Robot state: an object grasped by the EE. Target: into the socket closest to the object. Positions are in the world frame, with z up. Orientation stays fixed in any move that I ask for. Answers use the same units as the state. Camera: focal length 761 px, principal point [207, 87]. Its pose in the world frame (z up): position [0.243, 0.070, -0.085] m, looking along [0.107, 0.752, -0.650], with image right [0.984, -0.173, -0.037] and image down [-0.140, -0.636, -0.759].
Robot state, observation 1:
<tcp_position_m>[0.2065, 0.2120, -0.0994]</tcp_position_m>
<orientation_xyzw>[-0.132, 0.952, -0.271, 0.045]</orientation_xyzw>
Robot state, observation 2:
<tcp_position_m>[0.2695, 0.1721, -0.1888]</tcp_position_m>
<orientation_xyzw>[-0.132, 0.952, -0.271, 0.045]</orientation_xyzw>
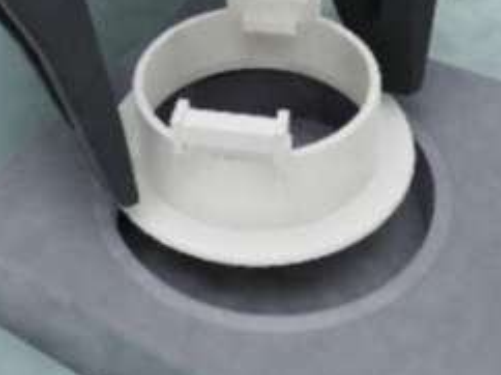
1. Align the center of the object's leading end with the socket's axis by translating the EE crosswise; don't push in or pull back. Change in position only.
[0.0013, -0.0061, 0.0000]
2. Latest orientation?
[-0.132, 0.952, -0.271, 0.045]
